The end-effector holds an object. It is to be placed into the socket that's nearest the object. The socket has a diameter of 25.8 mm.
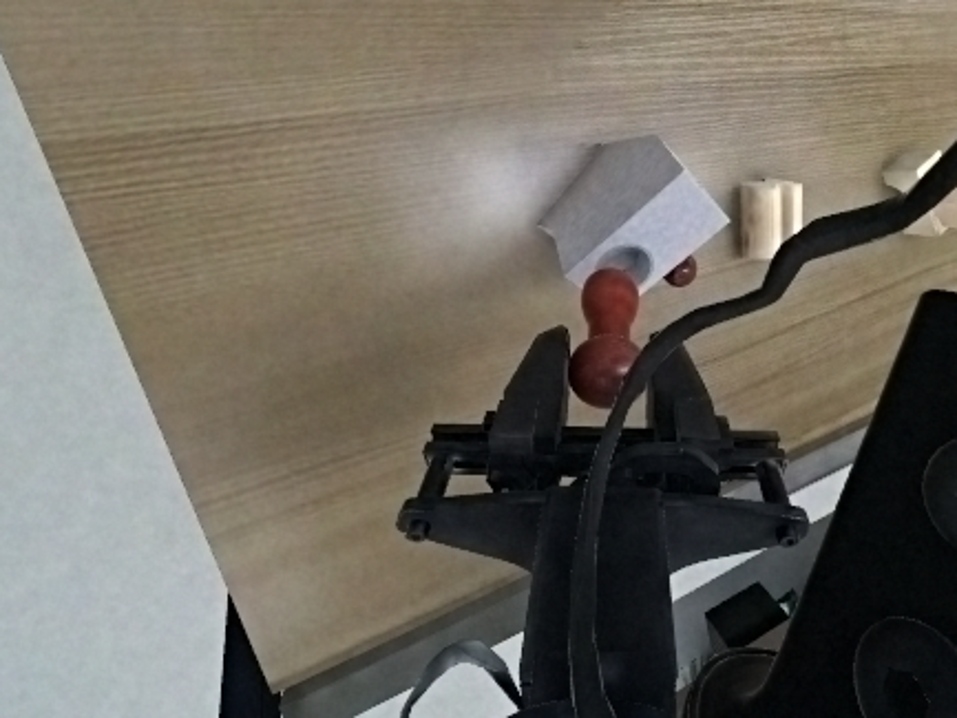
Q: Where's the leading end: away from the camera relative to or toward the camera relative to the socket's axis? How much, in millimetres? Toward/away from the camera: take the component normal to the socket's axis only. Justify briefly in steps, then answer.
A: Leading end at (610, 289), socket at (624, 270)
Gap along the axis ≈ 19.0 mm
Pushed straight in, it lands at (601, 263)
Its miss has a component of 14.2 px toward the camera
Scale that way ≈ 1.69 px/mm
Offset = 14.2 / 1.69 = 8.4 mm
=> toward, 8.4 mm
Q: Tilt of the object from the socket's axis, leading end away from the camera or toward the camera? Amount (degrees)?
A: away, 7°
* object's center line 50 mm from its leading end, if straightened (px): (642, 380)
